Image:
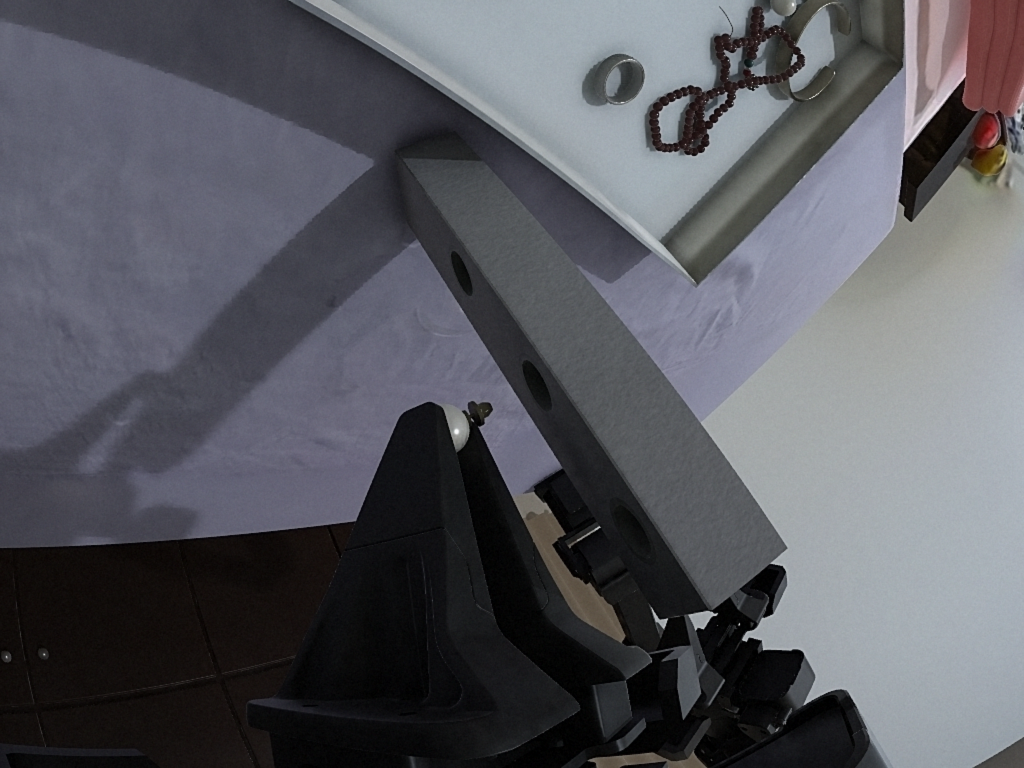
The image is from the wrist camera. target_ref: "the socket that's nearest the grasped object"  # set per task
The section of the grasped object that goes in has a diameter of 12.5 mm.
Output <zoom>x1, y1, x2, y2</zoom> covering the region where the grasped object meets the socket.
<zoom>430, 310, 600, 480</zoom>
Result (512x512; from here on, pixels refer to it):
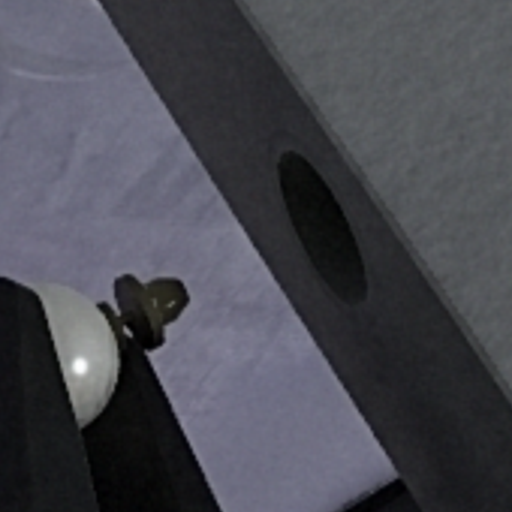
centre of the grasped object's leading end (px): (184, 290)
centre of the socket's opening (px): (321, 229)
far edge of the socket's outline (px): (299, 240)
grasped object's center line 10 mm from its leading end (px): (81, 340)
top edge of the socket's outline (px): (283, 151)
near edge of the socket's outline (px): (345, 217)
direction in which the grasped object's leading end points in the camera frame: [0.83, -0.40, 0.38]
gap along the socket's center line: 13.3 mm
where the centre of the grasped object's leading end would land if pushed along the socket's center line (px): (319, 224)
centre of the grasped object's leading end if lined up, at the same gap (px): (186, 295)
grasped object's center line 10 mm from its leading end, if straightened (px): (78, 341)
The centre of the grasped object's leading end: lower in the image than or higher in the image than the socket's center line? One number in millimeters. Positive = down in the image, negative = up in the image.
-0.5
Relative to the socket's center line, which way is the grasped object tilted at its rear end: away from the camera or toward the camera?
toward
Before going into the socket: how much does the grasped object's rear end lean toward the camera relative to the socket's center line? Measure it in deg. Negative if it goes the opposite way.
8
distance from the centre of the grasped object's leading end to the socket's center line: 0.5 mm
